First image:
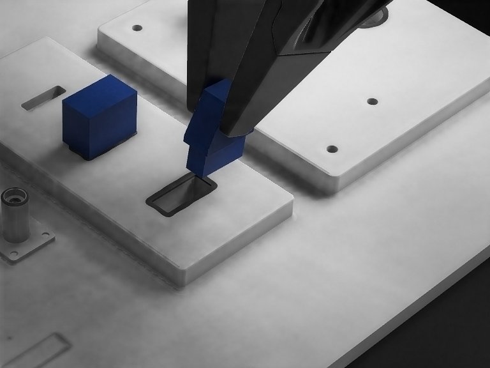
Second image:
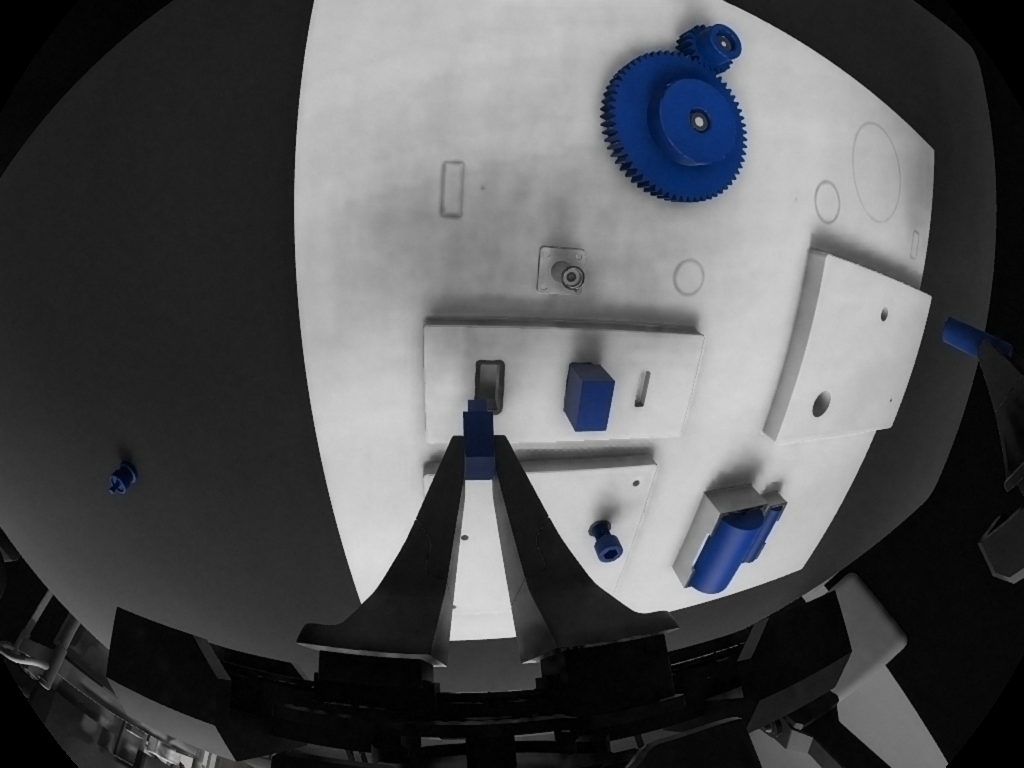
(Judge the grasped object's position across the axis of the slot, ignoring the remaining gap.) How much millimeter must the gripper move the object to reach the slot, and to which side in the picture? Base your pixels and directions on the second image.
6.5 mm to the right
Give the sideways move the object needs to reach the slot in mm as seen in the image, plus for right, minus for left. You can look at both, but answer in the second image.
+6.5 mm
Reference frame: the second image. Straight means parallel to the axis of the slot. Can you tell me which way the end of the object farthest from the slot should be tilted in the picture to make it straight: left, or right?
Right
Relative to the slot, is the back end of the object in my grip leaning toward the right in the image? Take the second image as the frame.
No
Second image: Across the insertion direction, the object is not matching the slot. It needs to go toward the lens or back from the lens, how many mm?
Toward the lens, 7.3 mm.
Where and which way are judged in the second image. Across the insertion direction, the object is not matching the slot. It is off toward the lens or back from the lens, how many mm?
Back from the lens, 7.3 mm.
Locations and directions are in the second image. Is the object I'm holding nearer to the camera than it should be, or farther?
It's farther than it should be.
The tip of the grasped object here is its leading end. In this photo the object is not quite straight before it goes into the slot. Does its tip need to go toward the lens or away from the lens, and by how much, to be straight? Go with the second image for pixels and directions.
Away from the lens, 4.4°
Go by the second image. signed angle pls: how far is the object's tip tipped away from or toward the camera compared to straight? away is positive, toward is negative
-4.4°
